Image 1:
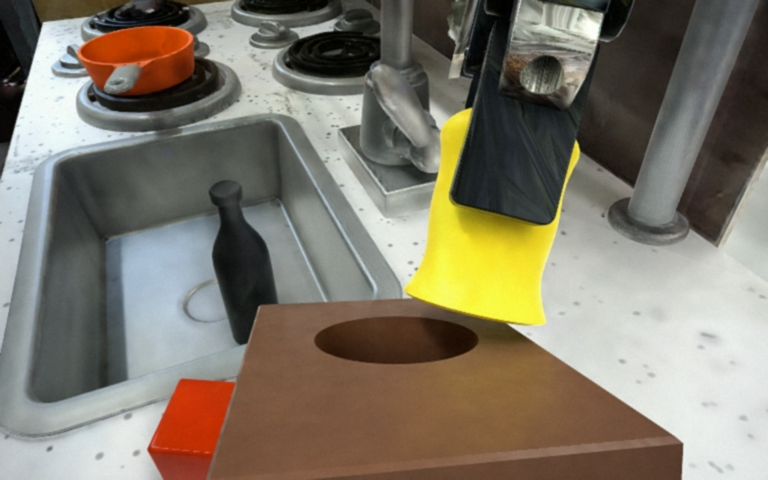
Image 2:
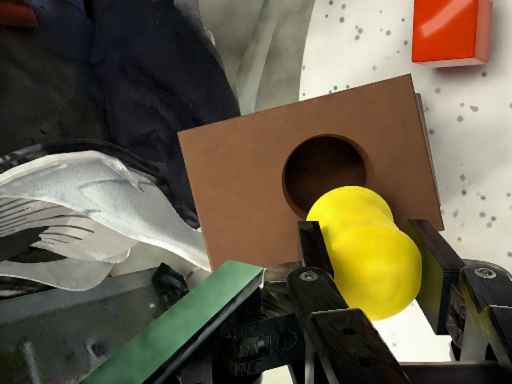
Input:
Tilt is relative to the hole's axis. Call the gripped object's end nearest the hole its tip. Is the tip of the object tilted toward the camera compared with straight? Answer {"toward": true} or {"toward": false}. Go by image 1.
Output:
{"toward": true}
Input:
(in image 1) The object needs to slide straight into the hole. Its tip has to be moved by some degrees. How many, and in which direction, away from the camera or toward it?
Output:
5 degrees, away from the camera.
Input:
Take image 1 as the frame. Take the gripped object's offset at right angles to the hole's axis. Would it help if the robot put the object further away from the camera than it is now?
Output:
No
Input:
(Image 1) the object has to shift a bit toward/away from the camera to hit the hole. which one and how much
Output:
toward, 9 mm
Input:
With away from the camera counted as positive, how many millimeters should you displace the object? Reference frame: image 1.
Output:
-9 mm
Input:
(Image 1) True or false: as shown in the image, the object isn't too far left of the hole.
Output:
True
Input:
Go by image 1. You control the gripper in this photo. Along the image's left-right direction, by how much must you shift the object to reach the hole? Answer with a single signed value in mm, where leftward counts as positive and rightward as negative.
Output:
+18 mm
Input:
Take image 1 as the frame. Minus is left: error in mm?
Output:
18 mm
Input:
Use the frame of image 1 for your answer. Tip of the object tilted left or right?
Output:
Left
